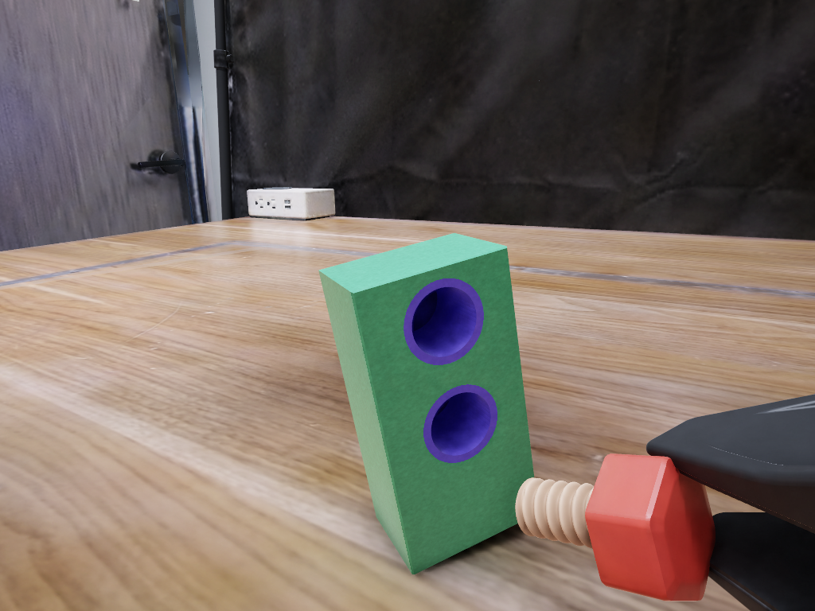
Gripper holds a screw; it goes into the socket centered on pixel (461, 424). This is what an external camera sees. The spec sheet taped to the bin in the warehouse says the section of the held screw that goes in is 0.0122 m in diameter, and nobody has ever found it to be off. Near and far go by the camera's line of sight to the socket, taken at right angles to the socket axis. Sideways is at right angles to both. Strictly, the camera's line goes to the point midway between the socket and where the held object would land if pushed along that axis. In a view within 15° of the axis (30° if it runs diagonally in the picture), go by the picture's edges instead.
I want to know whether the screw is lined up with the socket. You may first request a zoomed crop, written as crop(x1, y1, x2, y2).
crop(340, 151, 800, 611)
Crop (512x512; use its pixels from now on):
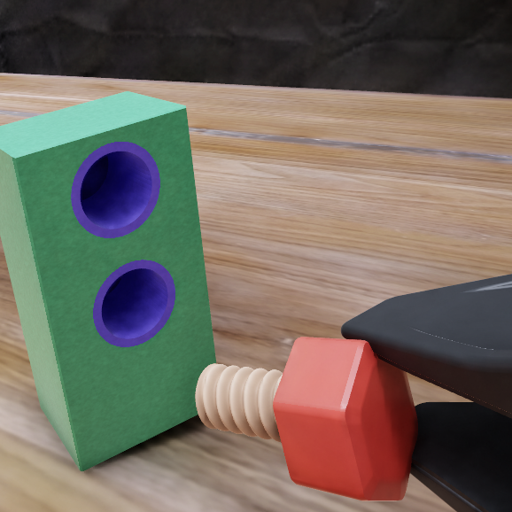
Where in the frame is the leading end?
(210, 395)
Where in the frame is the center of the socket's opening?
(135, 304)
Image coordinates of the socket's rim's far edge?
(157, 323)
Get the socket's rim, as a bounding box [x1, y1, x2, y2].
[101, 268, 167, 338]
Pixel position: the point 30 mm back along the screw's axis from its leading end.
(361, 417)
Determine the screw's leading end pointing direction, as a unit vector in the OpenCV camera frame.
[-0.65, 0.14, 0.74]
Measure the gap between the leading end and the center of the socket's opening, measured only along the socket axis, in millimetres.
22.2 mm
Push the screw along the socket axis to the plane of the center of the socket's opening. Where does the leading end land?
(153, 342)
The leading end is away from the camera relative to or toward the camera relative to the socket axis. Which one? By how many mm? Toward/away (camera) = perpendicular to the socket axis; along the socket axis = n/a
Away, 11.1 mm
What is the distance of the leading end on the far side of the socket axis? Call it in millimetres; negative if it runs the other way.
+11.1
